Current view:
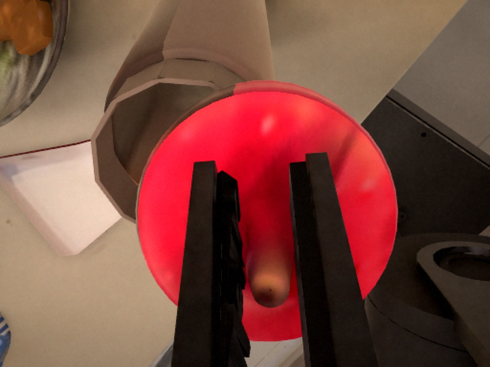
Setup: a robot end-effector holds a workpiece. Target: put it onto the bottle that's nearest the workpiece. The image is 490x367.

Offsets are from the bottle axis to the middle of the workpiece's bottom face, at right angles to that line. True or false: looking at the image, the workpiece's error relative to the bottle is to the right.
True

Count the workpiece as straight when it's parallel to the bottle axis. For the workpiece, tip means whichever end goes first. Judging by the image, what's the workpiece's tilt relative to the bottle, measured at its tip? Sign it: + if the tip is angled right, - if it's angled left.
3.6°

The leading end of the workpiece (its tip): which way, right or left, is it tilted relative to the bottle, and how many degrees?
Right, 3.6°

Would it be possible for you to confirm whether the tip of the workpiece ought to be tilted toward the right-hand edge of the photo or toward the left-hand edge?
It ought to be tilted toward the left-hand edge.

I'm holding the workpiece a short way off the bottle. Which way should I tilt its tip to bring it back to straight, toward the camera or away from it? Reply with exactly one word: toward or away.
toward

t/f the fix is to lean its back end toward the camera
false

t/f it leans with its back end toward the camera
true
